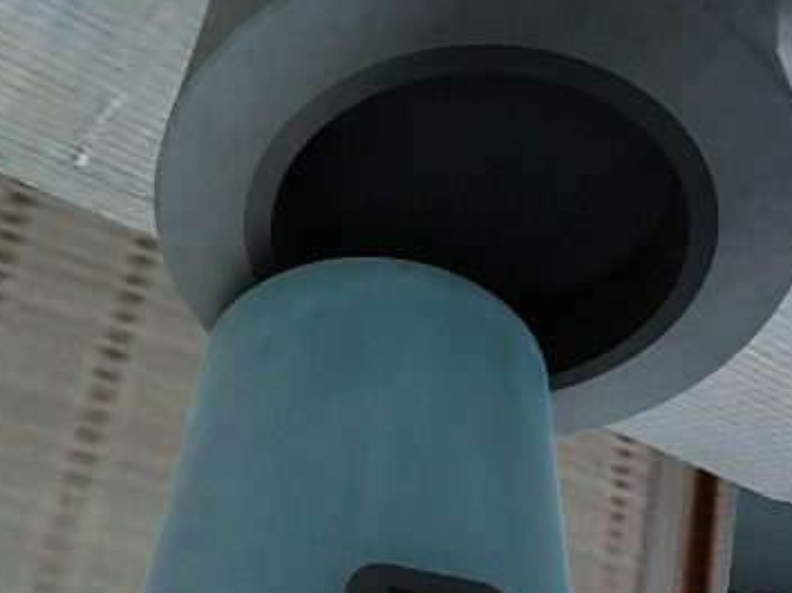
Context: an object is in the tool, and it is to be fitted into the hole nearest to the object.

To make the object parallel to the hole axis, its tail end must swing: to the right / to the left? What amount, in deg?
Left, 1°

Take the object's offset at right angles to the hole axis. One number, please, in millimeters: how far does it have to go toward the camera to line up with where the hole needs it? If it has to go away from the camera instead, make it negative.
+33 mm

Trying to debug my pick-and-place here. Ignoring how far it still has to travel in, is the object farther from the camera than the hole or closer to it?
Farther

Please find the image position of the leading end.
[374, 375]

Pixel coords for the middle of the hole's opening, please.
[477, 250]

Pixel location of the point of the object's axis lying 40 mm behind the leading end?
[363, 548]

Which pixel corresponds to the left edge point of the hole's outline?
[271, 242]

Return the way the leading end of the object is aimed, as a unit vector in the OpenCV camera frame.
[0.04, -0.70, 0.72]

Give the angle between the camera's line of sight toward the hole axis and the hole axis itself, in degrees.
42°

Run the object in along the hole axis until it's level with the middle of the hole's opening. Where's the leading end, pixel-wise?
[375, 368]
